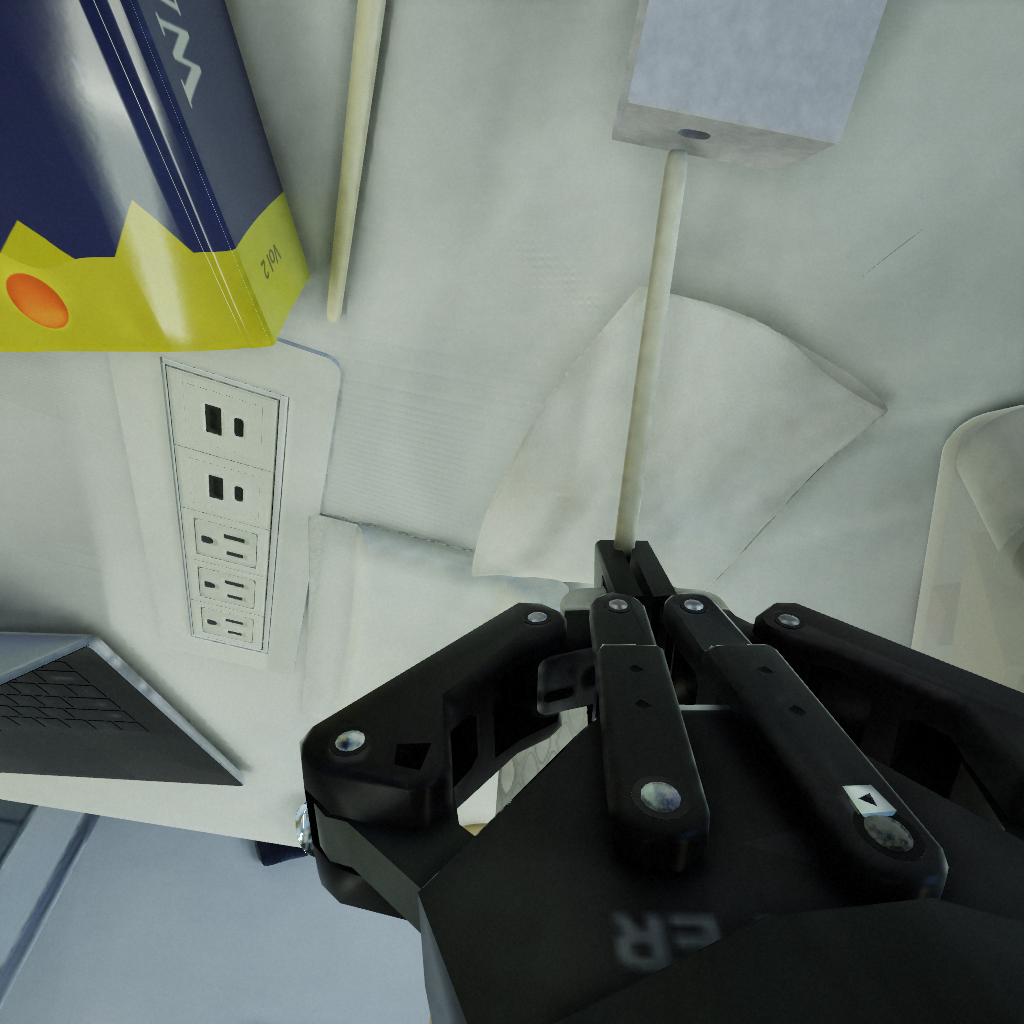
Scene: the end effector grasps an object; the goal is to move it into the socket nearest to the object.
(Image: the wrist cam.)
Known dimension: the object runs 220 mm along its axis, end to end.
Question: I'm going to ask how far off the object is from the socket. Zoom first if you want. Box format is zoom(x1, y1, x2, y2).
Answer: zoom(590, 110, 780, 300)
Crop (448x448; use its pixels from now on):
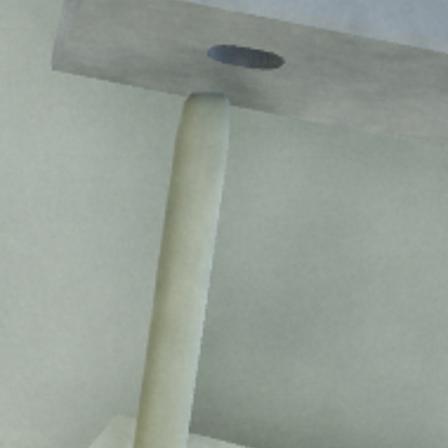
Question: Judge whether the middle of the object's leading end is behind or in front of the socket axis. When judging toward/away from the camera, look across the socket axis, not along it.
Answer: behind
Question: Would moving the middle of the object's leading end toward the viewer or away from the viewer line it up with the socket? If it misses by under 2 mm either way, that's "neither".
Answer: toward
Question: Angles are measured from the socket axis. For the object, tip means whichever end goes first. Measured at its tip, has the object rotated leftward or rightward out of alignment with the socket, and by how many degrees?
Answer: Leftward, 7°
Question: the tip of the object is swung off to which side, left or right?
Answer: left
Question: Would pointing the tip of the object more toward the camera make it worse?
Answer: Yes
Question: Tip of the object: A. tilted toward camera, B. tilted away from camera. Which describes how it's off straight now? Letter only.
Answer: A
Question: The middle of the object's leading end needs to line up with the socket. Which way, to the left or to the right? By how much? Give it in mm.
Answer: right, 2 mm
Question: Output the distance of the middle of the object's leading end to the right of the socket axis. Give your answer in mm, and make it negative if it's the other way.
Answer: -2
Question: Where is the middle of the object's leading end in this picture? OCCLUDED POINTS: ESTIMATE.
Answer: [207, 92]
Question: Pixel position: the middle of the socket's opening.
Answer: [245, 57]
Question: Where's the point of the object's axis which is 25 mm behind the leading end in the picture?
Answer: [164, 418]
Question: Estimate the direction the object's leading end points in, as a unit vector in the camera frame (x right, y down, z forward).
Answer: [0.00, -0.83, -0.56]
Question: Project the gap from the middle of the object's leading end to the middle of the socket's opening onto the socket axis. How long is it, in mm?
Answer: 2 mm
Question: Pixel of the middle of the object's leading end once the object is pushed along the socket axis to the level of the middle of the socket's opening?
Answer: [213, 69]
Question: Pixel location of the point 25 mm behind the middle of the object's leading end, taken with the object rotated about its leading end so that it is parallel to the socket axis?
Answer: [126, 421]
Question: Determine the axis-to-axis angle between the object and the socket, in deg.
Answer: 16°
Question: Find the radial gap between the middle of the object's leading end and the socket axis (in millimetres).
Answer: 5 mm
